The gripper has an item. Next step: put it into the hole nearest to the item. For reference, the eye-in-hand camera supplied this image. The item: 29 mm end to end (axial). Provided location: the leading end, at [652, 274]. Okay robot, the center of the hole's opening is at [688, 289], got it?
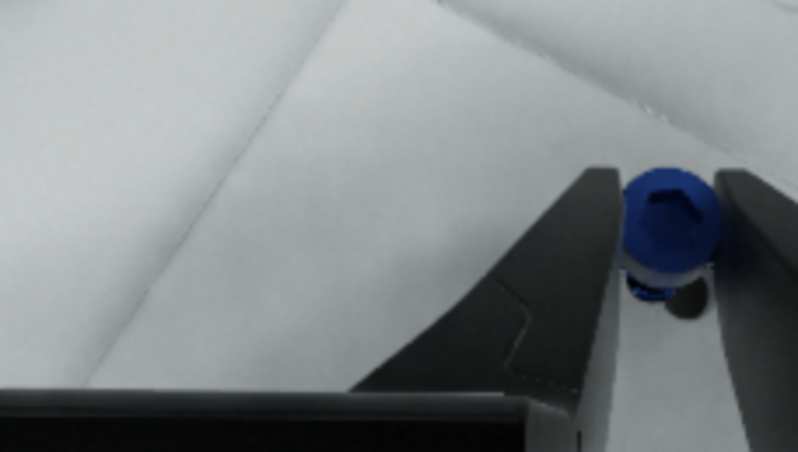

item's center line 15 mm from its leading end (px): [660, 247]
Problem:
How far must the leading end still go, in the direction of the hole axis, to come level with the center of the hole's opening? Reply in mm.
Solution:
Hard to tell when looking along the axis: probably 6 to 21 mm. A look from the side would settle it.
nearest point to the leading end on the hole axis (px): [692, 285]
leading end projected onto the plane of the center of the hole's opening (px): [650, 278]
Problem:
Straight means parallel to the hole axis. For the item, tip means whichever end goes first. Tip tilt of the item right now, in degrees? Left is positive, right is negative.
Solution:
+3°
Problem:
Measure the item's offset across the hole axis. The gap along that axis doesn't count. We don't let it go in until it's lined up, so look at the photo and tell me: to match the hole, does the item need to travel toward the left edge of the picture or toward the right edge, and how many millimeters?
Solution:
Toward the right edge, 5.8 mm
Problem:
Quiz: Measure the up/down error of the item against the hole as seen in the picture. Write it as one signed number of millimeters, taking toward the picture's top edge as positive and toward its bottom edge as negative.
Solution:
+1.6 mm
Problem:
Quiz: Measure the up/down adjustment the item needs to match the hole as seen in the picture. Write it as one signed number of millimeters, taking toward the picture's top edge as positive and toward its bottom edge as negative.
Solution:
-1.6 mm
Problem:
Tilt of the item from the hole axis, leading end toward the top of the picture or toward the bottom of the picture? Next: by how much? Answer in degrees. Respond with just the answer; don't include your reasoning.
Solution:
9 deg down
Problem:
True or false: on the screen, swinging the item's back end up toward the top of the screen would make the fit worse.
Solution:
True
